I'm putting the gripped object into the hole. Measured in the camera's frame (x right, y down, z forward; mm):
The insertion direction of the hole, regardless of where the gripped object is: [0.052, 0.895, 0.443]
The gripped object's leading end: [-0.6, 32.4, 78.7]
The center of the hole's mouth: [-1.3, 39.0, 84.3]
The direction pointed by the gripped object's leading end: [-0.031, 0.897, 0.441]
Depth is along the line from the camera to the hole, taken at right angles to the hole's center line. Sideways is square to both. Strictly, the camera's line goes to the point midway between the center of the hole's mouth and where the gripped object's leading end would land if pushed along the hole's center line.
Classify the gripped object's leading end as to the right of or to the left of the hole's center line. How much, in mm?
1.0 mm right
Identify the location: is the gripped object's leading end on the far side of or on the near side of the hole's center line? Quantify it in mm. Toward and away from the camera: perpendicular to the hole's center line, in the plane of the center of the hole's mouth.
2.2 mm to the near side
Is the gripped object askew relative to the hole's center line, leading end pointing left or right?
Left
